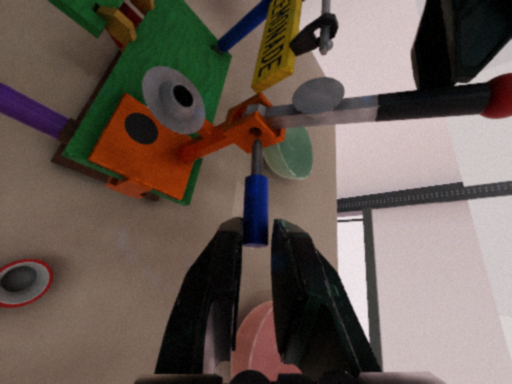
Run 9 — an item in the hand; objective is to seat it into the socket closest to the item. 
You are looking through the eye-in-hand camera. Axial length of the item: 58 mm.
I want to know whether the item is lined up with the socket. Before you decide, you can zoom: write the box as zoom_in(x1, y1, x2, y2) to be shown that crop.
zoom_in(200, 90, 300, 190)
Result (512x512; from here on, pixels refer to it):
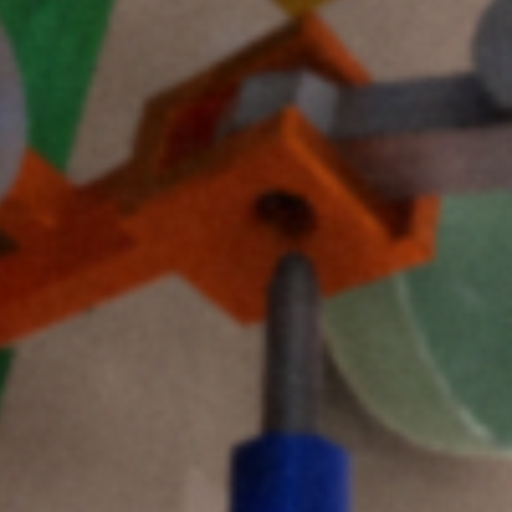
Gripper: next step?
Tilt the item's rear end 8 degrees left, pivoting on its leading end. Move the item 2 mm left and 4 mm towards the camera. Then slide it straight in.
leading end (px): (294, 259)
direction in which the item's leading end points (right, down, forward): [0.02, -0.92, 0.38]
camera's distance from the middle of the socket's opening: 12.4 cm
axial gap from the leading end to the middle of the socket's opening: 2 mm
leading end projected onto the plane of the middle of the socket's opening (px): (297, 243)
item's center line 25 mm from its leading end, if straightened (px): (257, 459)
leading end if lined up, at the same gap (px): (279, 233)
